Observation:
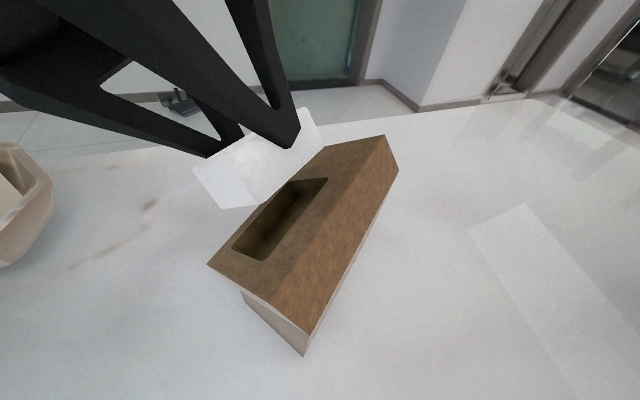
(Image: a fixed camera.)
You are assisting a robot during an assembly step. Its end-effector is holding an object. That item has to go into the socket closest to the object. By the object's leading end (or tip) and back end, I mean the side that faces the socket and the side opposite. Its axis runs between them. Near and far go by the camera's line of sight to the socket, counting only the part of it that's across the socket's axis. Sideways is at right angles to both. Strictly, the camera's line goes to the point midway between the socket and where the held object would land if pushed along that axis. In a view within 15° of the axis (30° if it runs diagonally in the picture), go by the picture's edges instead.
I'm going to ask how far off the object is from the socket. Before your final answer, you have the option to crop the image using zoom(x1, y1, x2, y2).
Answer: zoom(180, 100, 410, 330)
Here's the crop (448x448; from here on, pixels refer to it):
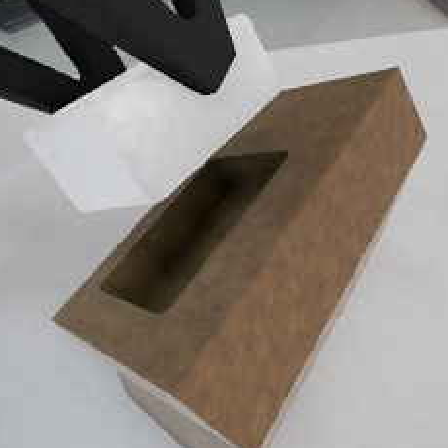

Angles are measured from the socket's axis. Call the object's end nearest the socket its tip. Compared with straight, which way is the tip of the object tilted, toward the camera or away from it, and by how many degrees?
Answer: Toward the camera, 5.1°

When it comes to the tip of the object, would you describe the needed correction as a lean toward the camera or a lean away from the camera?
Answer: Away

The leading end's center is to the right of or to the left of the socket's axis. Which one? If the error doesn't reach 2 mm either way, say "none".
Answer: Right

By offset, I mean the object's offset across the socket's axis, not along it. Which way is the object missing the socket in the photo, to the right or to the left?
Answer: It's missing it to the right.

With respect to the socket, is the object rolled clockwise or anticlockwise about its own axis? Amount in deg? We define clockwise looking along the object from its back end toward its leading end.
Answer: Anticlockwise, 9.6°

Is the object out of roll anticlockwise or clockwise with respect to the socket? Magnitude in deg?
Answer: Anticlockwise, 9.6°

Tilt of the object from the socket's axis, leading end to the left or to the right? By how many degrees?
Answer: Left, 6.8°

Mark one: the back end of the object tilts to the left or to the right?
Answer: right
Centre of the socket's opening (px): [195, 219]
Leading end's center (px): [189, 148]
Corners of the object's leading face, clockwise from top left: [78, 216], [202, 114], [285, 89], [166, 204]
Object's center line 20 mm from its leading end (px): [147, 78]
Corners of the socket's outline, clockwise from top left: [213, 155], [292, 150], [166, 317], [95, 289]
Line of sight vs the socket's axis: 63.1°
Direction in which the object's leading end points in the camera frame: [0.43, 0.81, 0.41]
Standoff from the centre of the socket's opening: 17.6 mm
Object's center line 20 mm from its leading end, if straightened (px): [140, 84]
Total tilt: 8.5°
